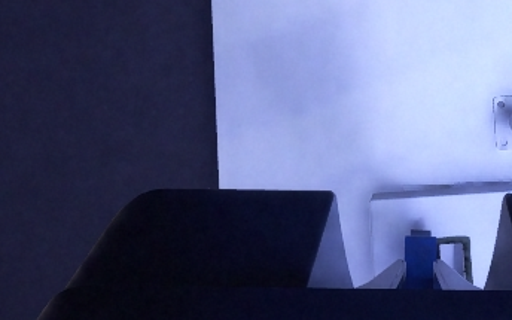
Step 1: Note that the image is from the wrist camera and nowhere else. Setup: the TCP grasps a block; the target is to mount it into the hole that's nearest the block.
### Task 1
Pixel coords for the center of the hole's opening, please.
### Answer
(453, 275)
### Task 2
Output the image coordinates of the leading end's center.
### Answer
(419, 259)
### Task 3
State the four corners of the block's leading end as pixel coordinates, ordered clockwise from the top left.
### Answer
(410, 229), (430, 230), (428, 290), (408, 289)
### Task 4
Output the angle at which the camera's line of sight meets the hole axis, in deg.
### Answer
22
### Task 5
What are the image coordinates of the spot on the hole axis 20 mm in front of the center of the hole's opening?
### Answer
(456, 304)
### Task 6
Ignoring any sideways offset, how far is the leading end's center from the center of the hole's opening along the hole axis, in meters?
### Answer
0.001 m
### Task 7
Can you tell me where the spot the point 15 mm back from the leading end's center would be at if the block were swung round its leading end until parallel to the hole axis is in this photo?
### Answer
(418, 279)
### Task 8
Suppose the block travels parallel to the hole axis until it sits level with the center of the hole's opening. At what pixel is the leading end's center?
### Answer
(419, 258)
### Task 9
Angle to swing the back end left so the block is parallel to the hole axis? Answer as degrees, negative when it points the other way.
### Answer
+1
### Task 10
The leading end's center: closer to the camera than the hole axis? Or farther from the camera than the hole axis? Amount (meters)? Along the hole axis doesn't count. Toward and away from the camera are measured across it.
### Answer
0.005 m closer
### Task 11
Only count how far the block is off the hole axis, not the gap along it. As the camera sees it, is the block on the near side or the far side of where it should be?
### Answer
the near side
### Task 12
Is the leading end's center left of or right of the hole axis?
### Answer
Left
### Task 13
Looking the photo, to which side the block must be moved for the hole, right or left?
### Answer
Right
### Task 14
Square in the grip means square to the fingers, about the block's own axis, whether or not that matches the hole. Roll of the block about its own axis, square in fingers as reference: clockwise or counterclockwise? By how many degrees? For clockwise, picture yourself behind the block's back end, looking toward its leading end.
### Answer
1 degree clockwise
